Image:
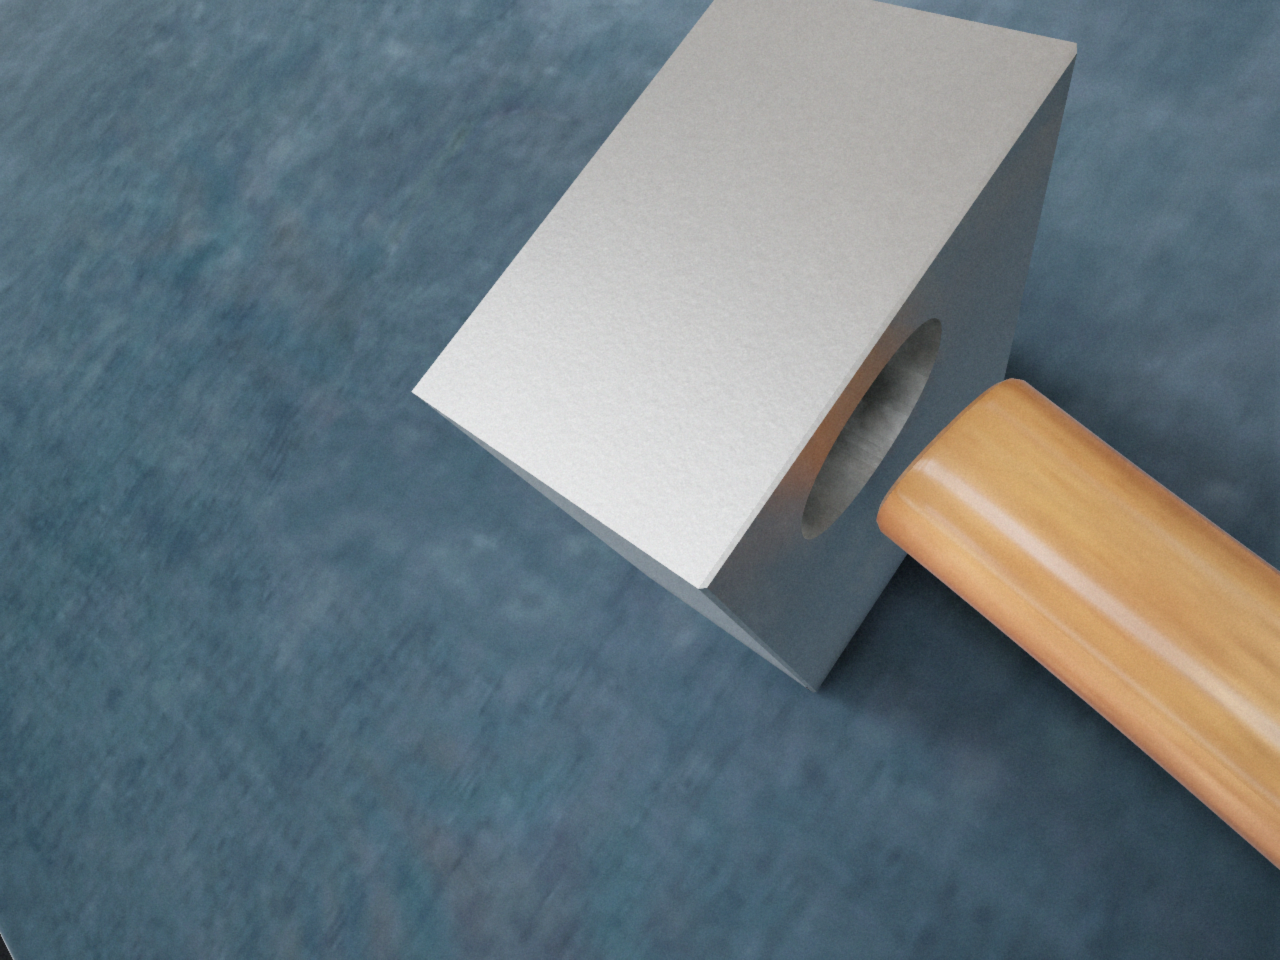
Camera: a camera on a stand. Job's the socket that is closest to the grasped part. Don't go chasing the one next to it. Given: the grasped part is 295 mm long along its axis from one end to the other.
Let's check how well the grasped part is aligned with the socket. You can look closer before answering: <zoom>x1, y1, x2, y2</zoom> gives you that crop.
<zoom>600, 0, 1280, 680</zoom>
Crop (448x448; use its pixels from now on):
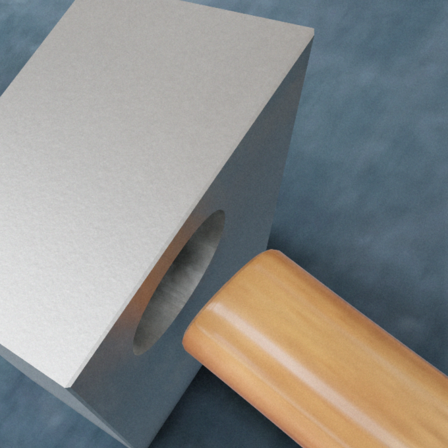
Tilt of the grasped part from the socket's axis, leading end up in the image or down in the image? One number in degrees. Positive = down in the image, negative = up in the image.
-11
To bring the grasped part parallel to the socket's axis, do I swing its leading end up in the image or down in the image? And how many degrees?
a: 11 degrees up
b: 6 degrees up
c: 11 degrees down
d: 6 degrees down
c
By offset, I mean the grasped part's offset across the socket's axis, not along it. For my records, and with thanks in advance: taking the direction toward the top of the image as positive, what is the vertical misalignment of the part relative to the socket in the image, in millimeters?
+1.9 mm
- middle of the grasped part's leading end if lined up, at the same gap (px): (210, 299)
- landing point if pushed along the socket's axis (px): (195, 282)
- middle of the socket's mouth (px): (180, 284)
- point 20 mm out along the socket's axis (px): (276, 333)
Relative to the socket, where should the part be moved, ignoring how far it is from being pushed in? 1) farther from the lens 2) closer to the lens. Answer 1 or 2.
2
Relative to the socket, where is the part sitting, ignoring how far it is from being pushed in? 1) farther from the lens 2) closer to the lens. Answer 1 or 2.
1
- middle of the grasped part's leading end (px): (223, 296)
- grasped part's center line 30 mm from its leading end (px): (351, 394)
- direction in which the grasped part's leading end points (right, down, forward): [-0.65, -0.64, 0.41]
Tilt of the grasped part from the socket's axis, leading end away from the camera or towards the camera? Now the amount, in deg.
0 degrees
